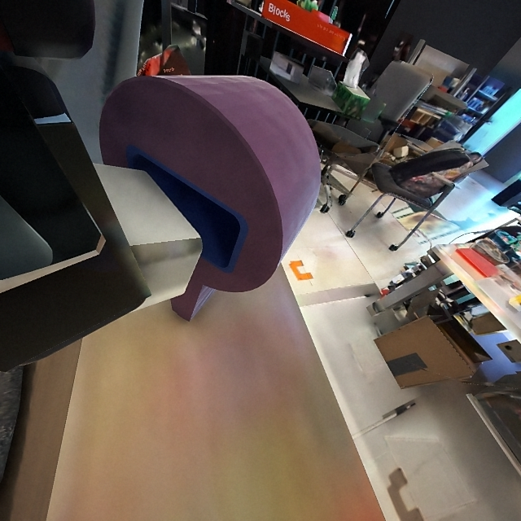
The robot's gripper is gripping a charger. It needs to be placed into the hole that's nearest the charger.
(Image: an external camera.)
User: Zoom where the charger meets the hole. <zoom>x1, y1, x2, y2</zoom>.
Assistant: <zoom>40, 70, 270, 300</zoom>
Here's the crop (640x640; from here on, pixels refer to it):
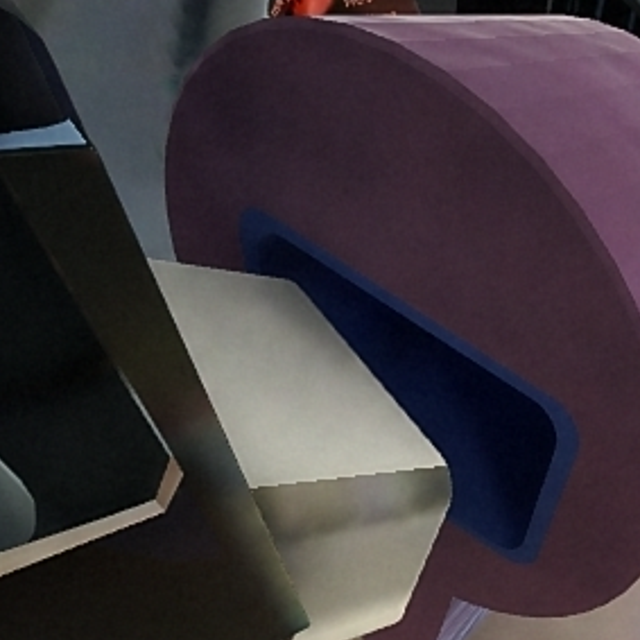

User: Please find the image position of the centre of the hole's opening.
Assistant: (401, 410)

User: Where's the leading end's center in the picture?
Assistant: (342, 448)

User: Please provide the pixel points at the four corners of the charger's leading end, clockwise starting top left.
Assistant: (284, 267), (470, 474), (401, 633), (256, 431)

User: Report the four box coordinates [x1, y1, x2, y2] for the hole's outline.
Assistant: [251, 217, 566, 559]

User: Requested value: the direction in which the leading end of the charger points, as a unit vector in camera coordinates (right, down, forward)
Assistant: [0.59, -0.18, 0.79]

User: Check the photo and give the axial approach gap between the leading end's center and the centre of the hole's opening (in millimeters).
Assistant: 9

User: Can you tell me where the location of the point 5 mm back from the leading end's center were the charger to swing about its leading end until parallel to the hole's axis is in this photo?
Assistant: (307, 472)

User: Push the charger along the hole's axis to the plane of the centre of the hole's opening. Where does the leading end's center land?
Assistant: (399, 411)

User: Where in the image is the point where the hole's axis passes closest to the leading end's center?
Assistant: (344, 448)

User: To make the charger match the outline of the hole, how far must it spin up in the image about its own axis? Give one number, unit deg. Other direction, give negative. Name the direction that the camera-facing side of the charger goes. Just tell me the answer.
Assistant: -1

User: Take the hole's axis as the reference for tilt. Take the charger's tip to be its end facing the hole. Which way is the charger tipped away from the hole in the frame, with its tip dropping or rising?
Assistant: dropping

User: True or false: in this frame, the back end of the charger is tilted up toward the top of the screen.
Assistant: True
